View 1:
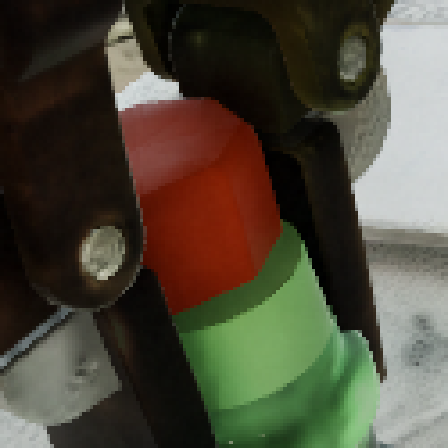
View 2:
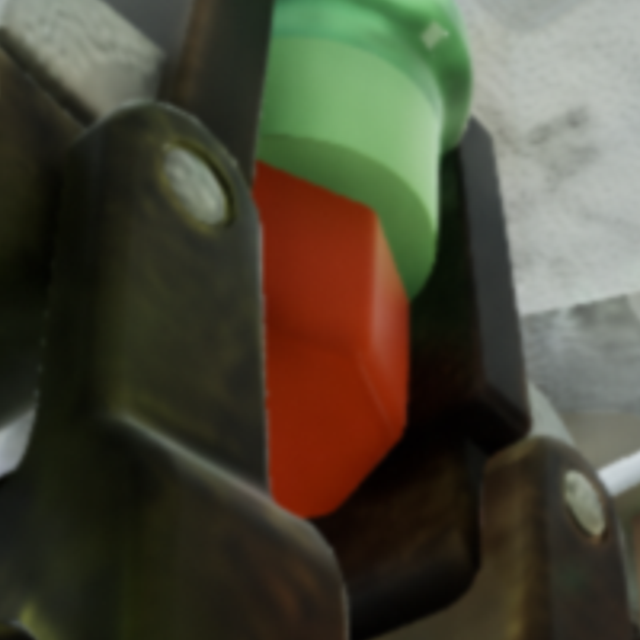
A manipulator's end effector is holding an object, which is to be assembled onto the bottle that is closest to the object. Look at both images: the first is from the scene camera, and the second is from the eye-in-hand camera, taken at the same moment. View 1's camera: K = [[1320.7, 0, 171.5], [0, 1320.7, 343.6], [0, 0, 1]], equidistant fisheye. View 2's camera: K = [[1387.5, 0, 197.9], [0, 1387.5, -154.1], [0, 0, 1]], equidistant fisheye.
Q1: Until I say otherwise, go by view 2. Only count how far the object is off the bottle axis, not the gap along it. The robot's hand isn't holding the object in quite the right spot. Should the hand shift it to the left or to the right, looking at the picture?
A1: It should shift it to the right.
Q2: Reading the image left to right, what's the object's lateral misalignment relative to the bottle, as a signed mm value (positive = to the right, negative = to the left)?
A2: -2.8 mm
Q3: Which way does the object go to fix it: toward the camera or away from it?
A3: Toward the camera, 3.4 mm.
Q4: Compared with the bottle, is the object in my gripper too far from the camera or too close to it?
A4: It's too far from the camera.
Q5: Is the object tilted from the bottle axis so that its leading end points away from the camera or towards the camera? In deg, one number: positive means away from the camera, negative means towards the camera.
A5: +4
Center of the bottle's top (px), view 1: (204, 269)
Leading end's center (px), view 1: (170, 252)
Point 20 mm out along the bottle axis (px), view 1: (142, 111)
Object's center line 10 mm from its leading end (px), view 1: (146, 175)
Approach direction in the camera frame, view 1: [0.33, 0.76, 0.56]
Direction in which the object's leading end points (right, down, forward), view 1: [0.26, 0.78, 0.57]
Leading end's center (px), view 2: (239, 291)
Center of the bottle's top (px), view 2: (283, 249)
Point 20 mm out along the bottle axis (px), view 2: (261, 479)
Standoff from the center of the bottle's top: 1.5 mm
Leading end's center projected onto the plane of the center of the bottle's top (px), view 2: (241, 276)
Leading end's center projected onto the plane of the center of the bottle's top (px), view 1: (175, 263)
